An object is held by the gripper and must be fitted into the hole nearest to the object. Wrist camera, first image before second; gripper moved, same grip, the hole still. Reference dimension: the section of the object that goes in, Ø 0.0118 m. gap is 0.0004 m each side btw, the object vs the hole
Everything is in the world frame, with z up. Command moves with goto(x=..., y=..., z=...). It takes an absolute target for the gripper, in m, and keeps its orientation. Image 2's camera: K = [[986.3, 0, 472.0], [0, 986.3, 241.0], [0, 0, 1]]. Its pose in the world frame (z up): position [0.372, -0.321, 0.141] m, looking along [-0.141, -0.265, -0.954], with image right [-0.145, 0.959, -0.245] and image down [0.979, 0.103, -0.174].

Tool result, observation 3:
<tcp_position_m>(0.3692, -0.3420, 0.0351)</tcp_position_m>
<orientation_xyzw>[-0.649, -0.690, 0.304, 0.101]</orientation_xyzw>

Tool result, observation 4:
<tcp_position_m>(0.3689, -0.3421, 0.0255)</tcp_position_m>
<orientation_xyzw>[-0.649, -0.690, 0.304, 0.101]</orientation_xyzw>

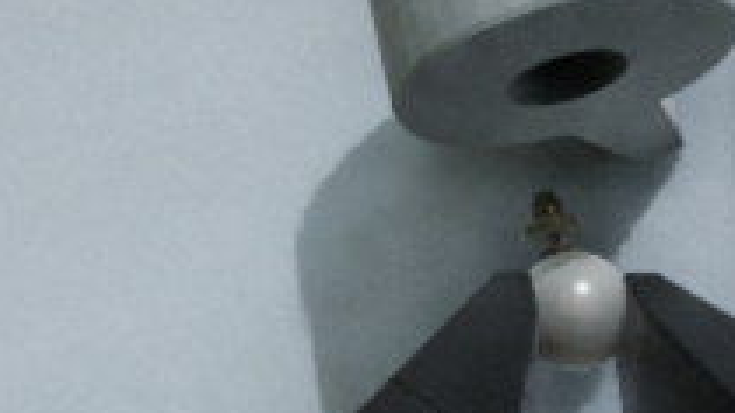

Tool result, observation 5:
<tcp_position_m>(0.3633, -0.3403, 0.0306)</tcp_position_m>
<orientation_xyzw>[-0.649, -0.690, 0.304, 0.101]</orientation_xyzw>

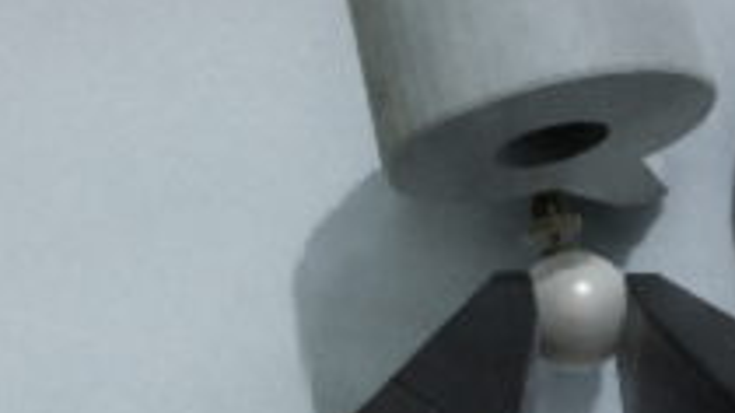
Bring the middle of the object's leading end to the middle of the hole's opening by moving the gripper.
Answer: goto(x=0.3600, y=-0.3382, z=0.0397)
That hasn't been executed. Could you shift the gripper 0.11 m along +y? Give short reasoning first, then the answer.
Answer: Now at (0.3633, -0.3403, 0.0306)
Move by (0.0000, 0.1100, 0.0000)
x: 0.3633 + 0.0000 = 0.3633
y: -0.3403 + 0.1100 = -0.2303
z: 0.0306 + 0.0000 = 0.0306
So: goto(x=0.3633, y=-0.2303, z=0.0306)
